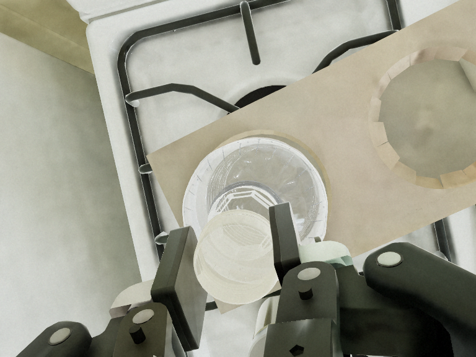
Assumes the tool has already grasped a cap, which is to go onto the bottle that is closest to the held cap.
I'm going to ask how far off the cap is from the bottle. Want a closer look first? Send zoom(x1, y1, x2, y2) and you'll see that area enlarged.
zoom(150, 167, 340, 357)
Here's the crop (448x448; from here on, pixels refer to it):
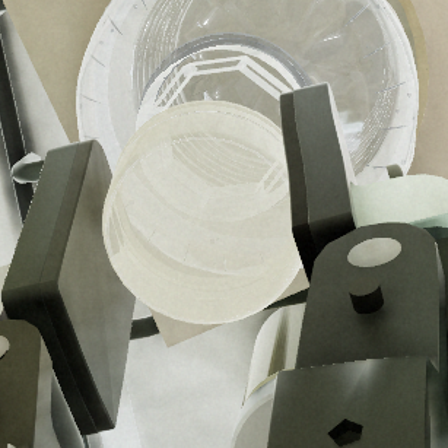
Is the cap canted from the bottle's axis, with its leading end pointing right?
no
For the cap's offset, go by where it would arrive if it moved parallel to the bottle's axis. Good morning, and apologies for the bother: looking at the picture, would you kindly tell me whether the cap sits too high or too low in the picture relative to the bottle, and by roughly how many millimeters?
Too low, by 8 mm
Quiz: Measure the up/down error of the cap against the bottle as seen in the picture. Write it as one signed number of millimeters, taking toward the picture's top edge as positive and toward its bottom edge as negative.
-8 mm
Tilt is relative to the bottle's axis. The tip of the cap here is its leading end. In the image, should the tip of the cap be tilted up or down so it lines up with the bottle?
down
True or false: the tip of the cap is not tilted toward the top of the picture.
False
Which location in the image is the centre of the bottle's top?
(221, 134)
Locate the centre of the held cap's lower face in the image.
(210, 195)
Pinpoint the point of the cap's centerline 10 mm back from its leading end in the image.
(205, 222)
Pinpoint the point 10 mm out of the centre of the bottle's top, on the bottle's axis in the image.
(214, 144)
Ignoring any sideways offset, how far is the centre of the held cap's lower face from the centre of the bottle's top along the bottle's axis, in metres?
Hard to tell from nearly end-on: probably 0.000 to 0.014 m. A side view would settle it.
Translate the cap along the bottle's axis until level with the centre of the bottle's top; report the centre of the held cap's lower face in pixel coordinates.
(213, 189)
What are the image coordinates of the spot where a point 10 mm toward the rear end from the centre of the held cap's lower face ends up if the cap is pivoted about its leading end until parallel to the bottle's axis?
(201, 209)
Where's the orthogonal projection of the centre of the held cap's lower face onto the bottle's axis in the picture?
(218, 138)
